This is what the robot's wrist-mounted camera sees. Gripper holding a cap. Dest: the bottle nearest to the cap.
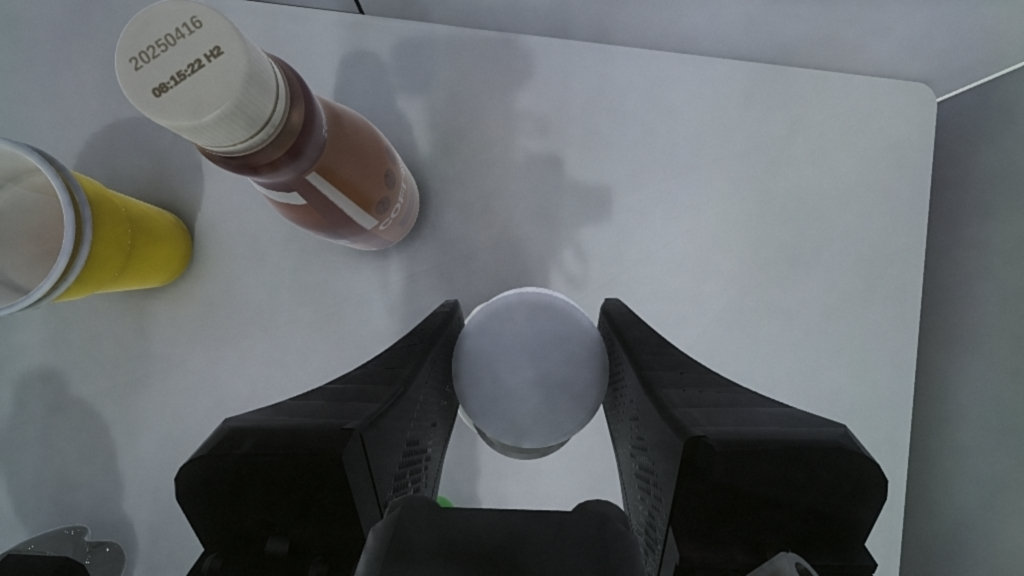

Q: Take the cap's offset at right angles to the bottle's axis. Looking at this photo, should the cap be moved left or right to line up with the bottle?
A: It should be moved left.

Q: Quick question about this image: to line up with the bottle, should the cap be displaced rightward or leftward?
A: It should be displaced leftward.

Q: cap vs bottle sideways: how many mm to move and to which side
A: 0.7 mm, left

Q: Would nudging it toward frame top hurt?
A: Yes

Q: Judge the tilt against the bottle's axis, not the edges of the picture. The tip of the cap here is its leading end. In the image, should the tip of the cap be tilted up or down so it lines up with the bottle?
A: down

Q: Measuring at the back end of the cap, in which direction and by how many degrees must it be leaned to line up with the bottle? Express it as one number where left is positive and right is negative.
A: -6°

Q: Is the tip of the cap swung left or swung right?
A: It's swung right.
